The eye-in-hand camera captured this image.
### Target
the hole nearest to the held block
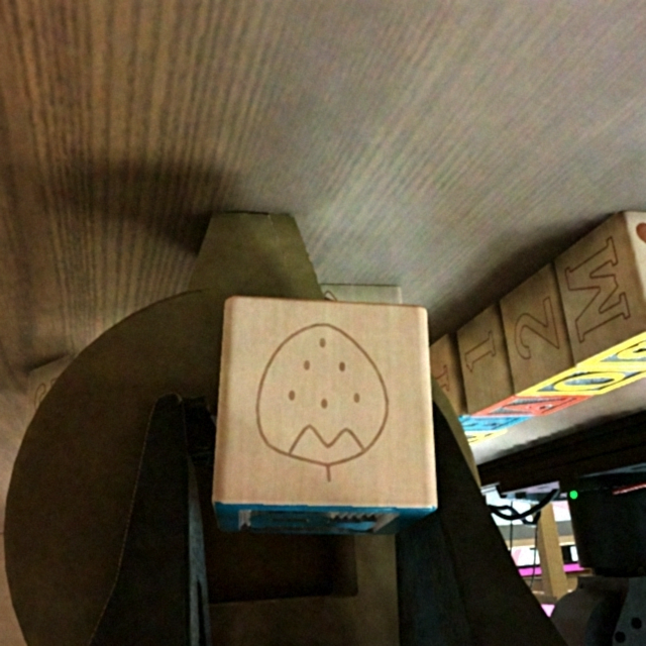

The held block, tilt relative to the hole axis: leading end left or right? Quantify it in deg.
Right, 8°
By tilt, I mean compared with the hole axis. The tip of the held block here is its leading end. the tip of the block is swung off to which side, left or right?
right
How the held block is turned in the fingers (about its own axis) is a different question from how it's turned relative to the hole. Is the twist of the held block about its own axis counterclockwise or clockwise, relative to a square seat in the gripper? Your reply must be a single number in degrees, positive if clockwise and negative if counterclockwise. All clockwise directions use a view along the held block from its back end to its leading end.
1
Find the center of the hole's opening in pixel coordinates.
(264, 505)
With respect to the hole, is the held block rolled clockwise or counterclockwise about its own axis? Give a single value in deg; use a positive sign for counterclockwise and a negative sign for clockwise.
-4
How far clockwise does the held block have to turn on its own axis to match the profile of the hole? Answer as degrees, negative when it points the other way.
-4
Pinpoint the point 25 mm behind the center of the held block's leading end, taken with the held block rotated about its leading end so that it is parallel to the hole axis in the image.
(349, 416)
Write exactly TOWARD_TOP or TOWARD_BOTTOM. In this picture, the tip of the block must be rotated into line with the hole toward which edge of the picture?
TOWARD_TOP
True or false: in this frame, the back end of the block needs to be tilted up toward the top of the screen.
False
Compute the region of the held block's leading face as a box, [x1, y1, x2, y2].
[218, 362, 395, 535]
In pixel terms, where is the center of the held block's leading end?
(309, 446)
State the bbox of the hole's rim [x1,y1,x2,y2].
[170, 414, 358, 610]
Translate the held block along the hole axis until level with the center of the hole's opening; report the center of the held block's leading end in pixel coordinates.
(294, 457)
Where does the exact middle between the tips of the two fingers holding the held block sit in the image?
(314, 407)
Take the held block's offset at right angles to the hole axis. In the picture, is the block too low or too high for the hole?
It's too high in the picture.
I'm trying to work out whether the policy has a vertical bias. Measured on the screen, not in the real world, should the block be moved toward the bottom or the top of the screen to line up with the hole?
Bottom
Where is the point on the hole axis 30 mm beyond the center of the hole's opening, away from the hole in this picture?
(299, 485)
